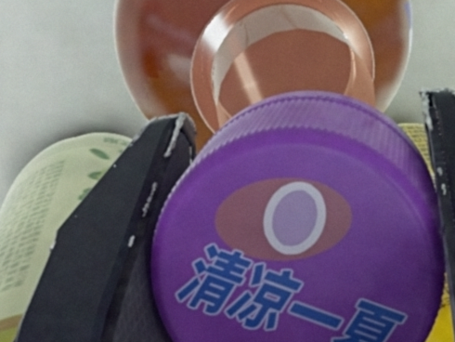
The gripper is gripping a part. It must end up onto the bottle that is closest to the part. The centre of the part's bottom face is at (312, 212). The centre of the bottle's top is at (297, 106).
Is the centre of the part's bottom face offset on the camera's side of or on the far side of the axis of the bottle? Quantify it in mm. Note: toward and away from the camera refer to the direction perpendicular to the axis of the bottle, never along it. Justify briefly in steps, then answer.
Leading end at (312, 212), bottle at (297, 106)
Gap along the axis ≈ 29.6 mm
Pushed straight on, it lands at (283, 123)
Its miss has a component of 12.0 px away from the camera
Scale that way ≈ 6.18 px/mm
Offset = 12.0 / 6.18 = 1.9 mm
So: Far side, 1.9 mm
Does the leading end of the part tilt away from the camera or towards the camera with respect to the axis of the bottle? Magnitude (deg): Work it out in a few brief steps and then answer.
Leading end at (312, 212)
10 mm back along its center line: (303, 245)
If it were straight, that would be at (326, 256)
The difference has a component of 16.3 px towards the camera
At about 8.41 px/mm, that's 16.3 / 8.41 = 1.9 mm
Its rear end leans asin(1.9 / 10) = 11° that way, so its leading end points away from the camera
So: Away, 11°
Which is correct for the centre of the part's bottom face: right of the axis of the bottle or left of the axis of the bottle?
Left
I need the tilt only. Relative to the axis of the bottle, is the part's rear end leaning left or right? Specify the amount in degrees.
Left, 11°
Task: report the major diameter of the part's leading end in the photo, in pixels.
250 px
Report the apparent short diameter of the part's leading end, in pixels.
239 px
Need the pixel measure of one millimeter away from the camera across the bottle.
6.2
